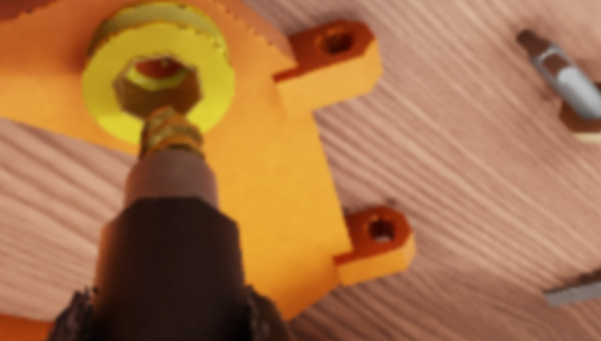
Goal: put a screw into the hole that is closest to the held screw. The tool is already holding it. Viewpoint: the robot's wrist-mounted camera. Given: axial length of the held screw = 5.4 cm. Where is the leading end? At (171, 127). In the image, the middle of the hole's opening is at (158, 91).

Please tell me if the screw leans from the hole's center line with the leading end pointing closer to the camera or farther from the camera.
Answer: Farther

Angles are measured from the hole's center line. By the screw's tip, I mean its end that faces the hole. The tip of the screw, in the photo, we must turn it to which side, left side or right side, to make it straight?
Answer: left

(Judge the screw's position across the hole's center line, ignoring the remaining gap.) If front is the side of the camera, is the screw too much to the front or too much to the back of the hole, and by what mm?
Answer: Too much to the front, 2 mm.

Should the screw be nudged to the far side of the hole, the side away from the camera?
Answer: Yes

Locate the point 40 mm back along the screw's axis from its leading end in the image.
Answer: (170, 318)

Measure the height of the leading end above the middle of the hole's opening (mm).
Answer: 15 mm

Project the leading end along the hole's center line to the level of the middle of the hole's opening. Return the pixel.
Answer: (168, 83)

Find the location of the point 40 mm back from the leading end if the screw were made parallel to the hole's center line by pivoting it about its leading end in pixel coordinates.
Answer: (185, 324)
